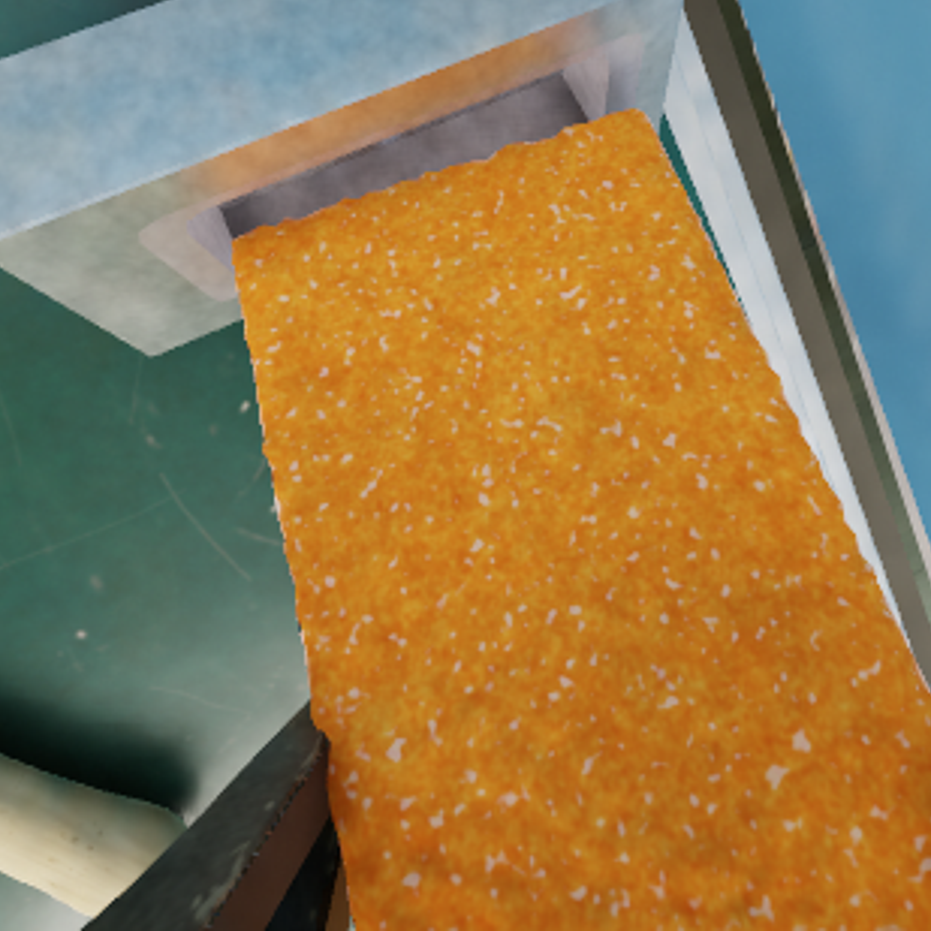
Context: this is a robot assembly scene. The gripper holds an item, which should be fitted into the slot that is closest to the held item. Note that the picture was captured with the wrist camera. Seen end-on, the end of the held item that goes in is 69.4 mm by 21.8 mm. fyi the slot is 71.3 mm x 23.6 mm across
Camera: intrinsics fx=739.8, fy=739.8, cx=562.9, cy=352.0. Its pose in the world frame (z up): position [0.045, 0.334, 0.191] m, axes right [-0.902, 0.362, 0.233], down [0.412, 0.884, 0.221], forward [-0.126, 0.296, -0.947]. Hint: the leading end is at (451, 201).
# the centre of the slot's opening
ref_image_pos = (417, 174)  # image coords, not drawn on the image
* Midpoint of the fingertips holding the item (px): (645, 717)
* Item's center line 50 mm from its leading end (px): (543, 477)
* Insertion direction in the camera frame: [-0.43, -0.85, 0.30]
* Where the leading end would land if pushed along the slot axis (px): (438, 174)
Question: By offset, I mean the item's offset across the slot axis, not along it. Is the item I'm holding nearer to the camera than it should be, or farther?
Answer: It's farther than it should be.
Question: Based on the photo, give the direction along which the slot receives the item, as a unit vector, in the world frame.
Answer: [0.00, -0.82, -0.57]
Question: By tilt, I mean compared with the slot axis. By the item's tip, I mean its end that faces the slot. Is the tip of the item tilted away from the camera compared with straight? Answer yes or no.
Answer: yes
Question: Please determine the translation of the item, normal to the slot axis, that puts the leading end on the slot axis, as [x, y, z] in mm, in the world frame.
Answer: [3.3, -1.3, 1.9]
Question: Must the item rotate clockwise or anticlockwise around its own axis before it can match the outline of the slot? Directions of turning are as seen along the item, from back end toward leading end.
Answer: Clockwise
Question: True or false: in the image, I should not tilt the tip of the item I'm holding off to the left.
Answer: False
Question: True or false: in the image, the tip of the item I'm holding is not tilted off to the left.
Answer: True
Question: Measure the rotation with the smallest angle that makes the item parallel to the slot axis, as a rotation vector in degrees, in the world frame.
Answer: [-5, -4, 6]
